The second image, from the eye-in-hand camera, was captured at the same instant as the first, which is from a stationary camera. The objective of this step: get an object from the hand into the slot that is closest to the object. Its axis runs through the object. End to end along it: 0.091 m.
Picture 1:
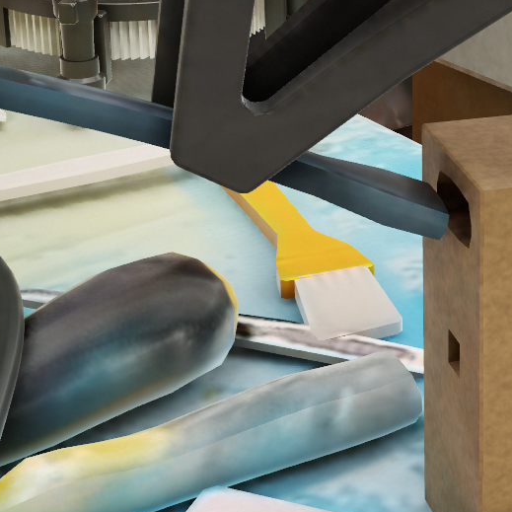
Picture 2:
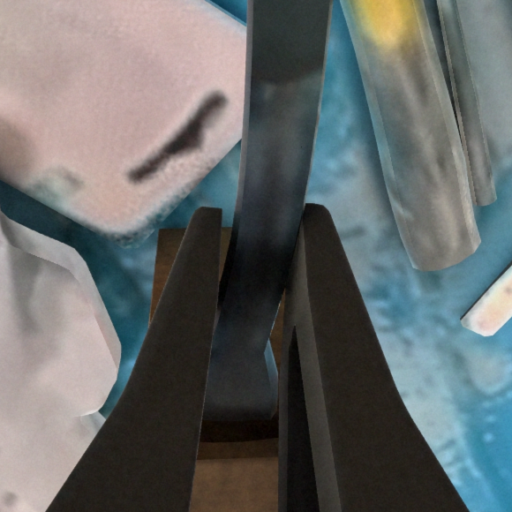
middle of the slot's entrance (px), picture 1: (453, 208)
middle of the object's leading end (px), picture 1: (435, 211)
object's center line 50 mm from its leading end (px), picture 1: (157, 135)
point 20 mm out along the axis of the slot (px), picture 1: (342, 220)
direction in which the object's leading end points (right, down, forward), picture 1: [0.88, 0.25, 0.40]
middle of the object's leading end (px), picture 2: (225, 406)
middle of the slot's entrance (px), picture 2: (228, 422)
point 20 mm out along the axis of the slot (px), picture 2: (226, 325)
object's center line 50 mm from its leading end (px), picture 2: (247, 205)
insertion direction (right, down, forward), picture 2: [-0.01, 0.85, 0.53]
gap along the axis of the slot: 3.5 mm
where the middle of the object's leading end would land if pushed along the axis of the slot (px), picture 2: (226, 422)
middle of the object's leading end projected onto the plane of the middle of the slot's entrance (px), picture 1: (454, 209)
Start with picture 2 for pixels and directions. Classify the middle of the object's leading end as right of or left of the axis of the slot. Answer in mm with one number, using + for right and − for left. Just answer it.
-0.4
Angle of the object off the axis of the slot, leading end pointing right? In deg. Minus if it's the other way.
-4
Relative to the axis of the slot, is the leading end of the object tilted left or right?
left
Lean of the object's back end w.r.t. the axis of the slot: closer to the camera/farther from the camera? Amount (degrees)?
closer, 21°
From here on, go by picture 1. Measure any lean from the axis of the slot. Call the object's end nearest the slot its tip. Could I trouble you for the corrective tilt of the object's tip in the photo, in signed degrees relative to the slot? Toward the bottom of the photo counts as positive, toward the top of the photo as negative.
-21°
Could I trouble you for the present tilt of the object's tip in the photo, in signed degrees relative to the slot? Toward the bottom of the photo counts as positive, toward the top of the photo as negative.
+21°
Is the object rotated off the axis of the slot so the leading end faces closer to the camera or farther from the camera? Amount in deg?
farther, 4°
